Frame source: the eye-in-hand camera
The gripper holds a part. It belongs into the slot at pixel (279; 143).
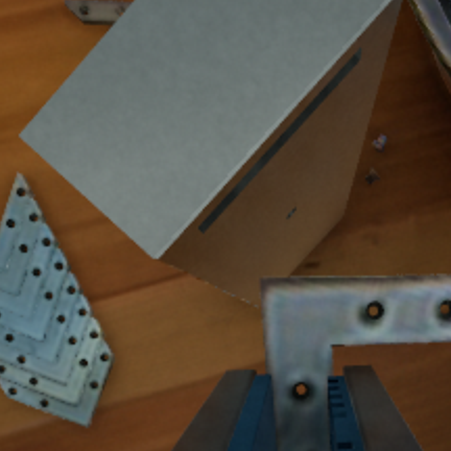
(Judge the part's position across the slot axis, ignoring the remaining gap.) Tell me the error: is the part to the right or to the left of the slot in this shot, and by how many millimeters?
To the left, 19.3 millimeters
